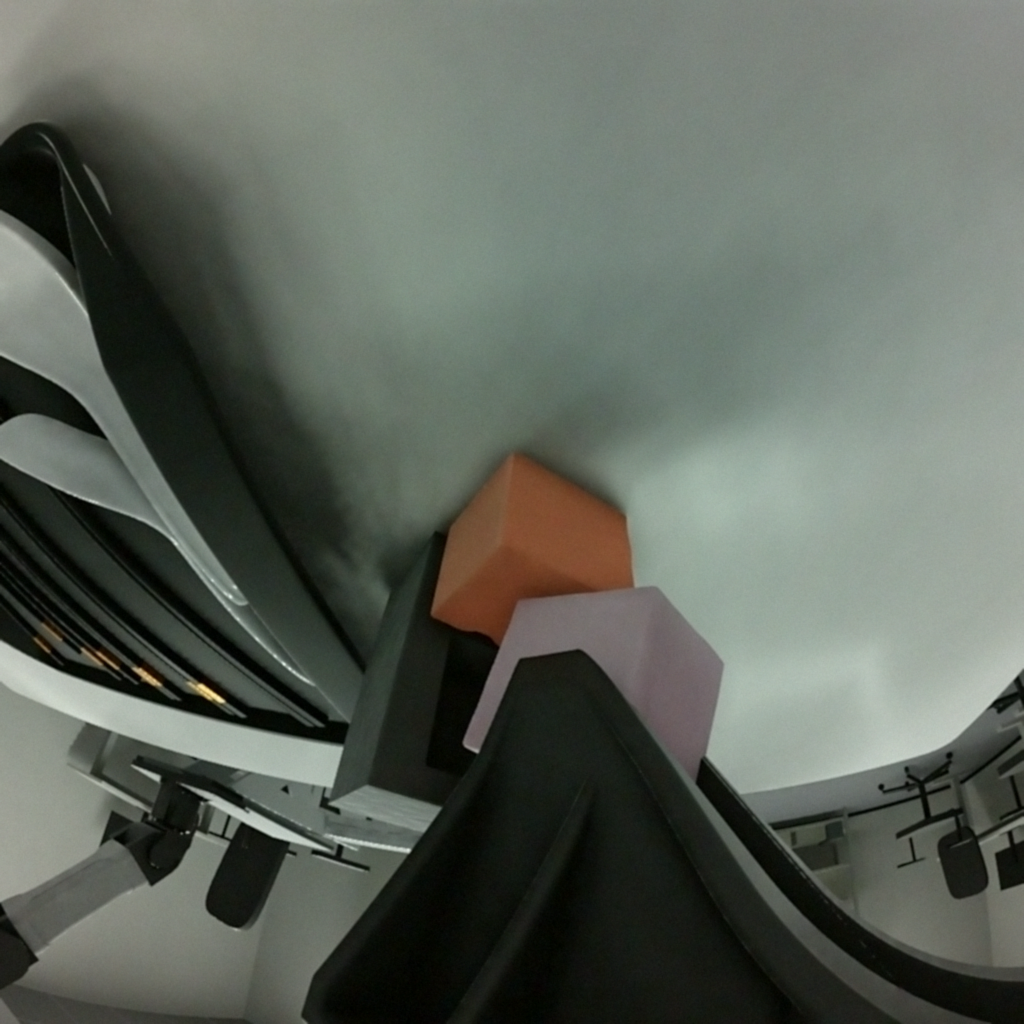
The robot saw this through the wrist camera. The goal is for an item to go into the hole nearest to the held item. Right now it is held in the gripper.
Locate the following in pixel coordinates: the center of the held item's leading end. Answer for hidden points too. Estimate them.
(541, 701)

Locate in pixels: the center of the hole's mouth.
(506, 718)

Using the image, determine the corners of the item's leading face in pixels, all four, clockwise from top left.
(516, 598), (602, 665), (563, 790), (459, 744)

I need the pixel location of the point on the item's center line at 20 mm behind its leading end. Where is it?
(615, 707)

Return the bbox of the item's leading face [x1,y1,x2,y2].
[459, 598, 602, 790]

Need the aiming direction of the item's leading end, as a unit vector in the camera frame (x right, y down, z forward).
[-0.69, 0.18, 0.70]

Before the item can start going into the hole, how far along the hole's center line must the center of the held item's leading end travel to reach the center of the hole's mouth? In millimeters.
14.7 mm

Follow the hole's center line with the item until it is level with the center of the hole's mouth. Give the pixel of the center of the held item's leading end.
(507, 720)

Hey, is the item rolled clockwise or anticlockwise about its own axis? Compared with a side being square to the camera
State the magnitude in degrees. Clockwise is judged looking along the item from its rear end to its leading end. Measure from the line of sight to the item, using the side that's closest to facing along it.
18° clockwise

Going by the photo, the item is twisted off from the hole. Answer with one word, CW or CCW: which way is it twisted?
CW

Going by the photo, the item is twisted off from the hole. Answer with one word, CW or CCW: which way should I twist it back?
CCW

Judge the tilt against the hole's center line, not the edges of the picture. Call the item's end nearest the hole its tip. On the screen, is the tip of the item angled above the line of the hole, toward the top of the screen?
Yes
